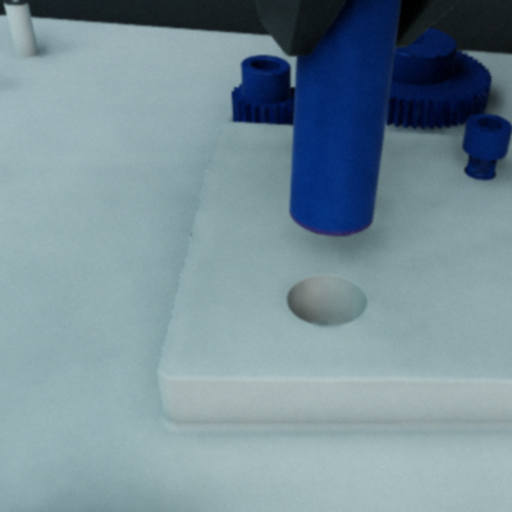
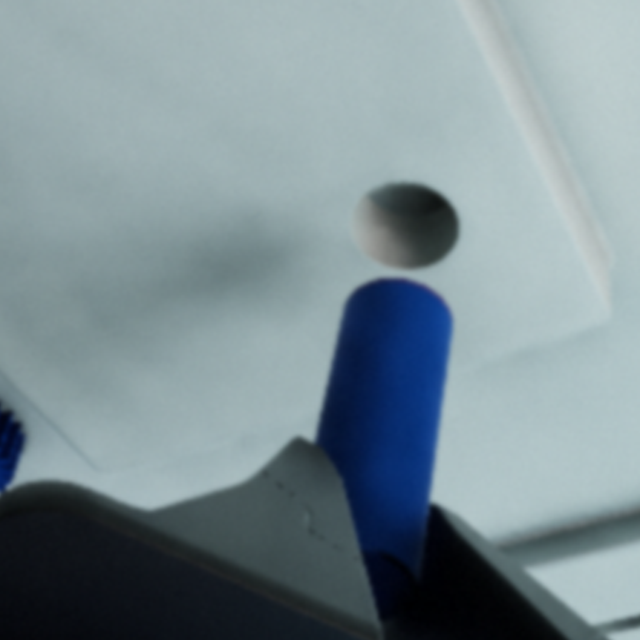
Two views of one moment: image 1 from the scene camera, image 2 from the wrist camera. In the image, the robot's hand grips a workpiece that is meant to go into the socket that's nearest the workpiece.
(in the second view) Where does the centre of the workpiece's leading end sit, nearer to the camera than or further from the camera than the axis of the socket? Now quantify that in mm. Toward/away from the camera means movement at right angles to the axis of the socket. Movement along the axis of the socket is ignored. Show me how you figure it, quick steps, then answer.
The second view: leading end at (398, 318), socket at (404, 227)
The first view: leading end at (331, 215), socket at (327, 298)
Let g be the gap along the axis, d the offset away from the second view's camera, and s the offset to the right in the second view
s ≈ 0.3 mm
In the second view it looks 13.0 mm out along the axis: 0.62 g + 0.78 d = 13.0
In the first view it looks 0.1 mm across the axis (right is positive): -0.88 d - 0.48 s = 0.1
Solving: g = 21.3 mm, d = -0.3 mm
Final answer: 0.3 mm nearer
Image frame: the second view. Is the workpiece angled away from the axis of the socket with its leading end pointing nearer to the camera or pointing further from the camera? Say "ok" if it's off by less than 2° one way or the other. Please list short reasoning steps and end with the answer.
If it were straight, the workpiece would be seen about 42° from end-on
It's seen about 42° from end-on
Its back end leans 42 - 42 = 0°
Final answer: ok
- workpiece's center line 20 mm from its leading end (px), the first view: (340, 116)
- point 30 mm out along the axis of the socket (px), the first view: (333, 174)
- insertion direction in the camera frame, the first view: [-0.11, 0.76, 0.64]
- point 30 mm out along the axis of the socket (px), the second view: (392, 361)
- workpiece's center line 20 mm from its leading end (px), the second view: (381, 416)
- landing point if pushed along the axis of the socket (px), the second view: (406, 226)
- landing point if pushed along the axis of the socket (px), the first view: (327, 300)
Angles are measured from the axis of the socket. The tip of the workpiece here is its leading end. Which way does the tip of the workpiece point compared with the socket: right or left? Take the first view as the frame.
Left
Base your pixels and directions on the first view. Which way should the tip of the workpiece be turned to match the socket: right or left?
Right
